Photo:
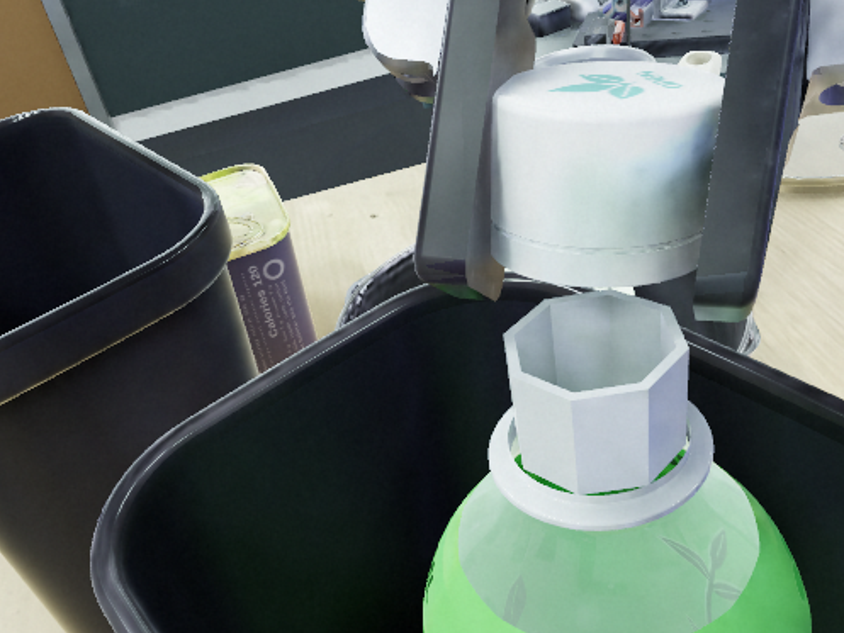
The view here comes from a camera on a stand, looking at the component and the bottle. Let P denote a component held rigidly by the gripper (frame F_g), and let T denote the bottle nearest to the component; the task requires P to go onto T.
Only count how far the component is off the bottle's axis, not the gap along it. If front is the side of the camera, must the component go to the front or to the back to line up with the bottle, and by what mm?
To the front, 11 mm.

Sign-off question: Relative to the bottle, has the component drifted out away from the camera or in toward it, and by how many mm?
Out away from the camera, 11 mm

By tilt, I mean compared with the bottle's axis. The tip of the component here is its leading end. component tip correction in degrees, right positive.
6

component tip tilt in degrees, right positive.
-6

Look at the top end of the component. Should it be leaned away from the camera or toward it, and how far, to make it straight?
Toward the camera, 10 degrees

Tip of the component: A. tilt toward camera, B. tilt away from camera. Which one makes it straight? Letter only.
B

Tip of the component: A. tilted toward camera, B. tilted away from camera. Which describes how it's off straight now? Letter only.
A

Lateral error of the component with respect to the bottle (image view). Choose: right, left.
Right

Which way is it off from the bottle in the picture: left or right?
Right
